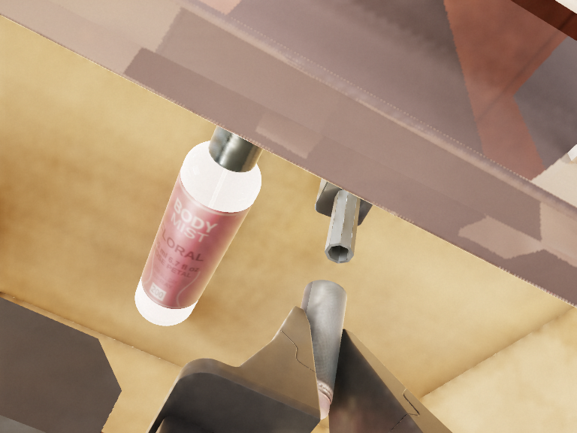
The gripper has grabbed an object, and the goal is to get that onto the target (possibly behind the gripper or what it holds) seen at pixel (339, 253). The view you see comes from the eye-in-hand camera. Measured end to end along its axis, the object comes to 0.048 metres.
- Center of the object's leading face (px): (325, 294)
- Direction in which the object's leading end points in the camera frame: [0.20, -0.65, 0.73]

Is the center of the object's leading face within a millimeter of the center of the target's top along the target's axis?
No
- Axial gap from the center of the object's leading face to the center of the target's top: 25 mm
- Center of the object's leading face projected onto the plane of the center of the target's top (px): (333, 249)
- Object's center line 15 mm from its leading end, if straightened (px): (320, 325)

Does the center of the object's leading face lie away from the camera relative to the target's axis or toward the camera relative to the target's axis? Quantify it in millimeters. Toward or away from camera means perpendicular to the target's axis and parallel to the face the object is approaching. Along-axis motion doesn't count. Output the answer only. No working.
2 mm toward

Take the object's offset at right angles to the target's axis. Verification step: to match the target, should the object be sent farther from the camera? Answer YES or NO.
YES

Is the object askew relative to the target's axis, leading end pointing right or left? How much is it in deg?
0°
